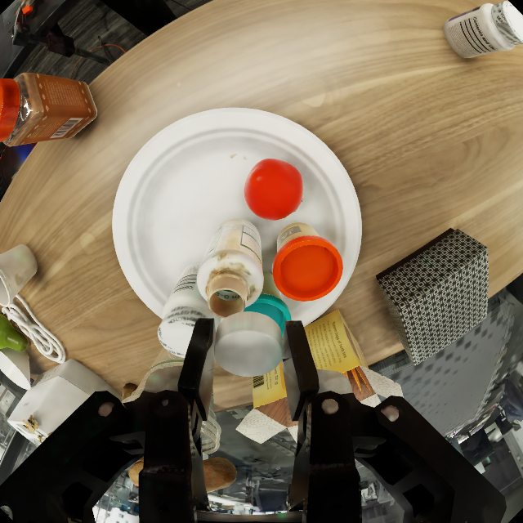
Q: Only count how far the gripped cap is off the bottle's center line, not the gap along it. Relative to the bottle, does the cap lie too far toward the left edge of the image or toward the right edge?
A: It lies too far toward the right edge.
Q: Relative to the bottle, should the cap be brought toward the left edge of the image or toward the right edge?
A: It should be brought toward the left edge.
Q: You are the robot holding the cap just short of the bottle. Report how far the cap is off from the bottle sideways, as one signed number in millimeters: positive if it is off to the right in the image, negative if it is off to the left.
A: +12 mm
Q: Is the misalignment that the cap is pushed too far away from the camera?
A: No
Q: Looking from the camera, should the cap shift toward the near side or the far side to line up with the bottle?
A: Far side
